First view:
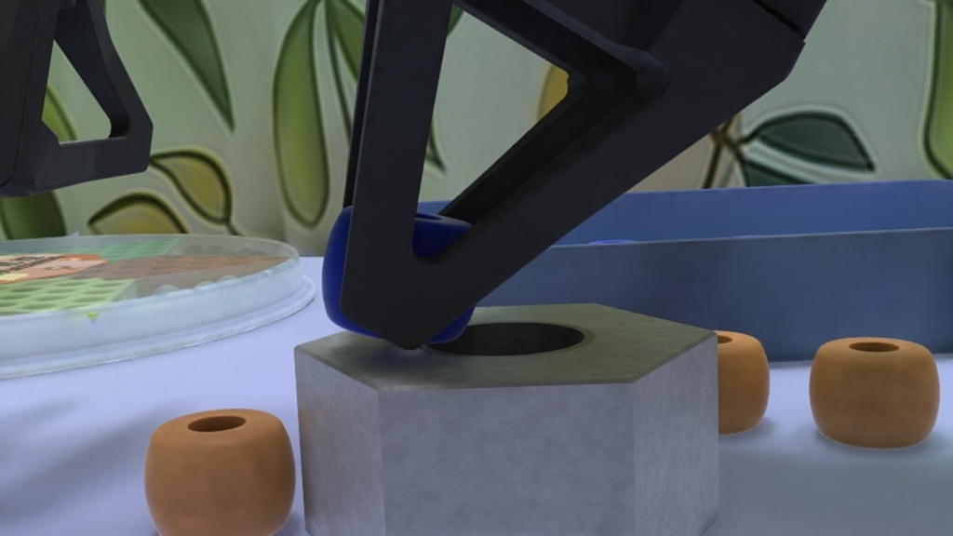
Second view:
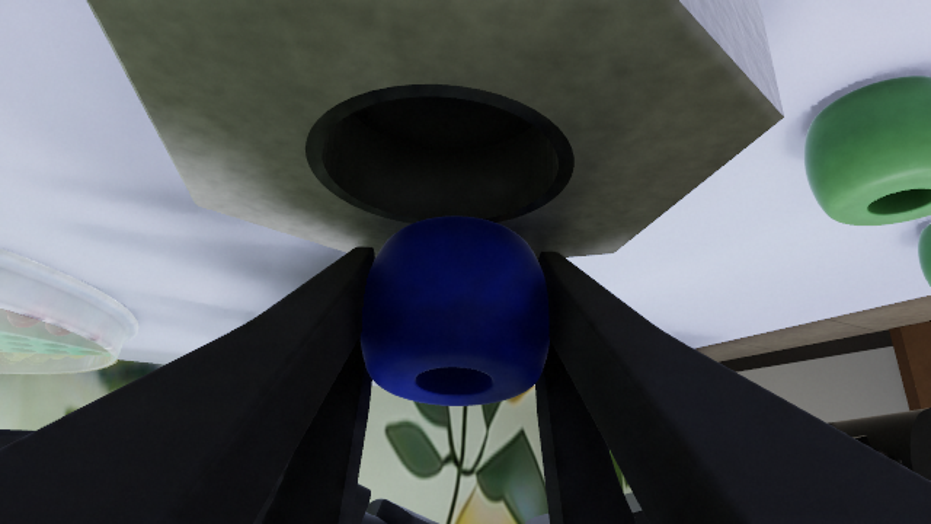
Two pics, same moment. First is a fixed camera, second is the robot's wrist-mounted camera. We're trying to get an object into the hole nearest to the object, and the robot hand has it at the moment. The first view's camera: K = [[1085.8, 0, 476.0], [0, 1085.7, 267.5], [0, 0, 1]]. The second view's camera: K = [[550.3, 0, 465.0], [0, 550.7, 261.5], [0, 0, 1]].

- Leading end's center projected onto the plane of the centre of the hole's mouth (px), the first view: [394, 348]
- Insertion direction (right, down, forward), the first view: [0.04, 0.99, 0.14]
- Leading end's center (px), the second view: [457, 256]
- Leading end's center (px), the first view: [393, 329]
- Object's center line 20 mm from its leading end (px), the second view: [454, 374]
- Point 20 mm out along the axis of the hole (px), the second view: [432, 321]

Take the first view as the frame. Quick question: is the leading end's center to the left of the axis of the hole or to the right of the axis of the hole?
Left

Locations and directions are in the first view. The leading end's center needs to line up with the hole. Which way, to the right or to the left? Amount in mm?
Right, 20.2 mm
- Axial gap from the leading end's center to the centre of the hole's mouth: 3.5 mm

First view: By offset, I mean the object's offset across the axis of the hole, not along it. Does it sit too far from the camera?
No.
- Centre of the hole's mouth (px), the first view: [504, 338]
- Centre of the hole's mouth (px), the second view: [440, 171]
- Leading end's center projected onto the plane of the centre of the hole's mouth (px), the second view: [458, 237]

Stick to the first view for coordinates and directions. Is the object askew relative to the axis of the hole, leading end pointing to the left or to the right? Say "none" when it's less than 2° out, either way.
Left

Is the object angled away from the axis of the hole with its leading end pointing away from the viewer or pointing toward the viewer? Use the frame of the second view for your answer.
Away
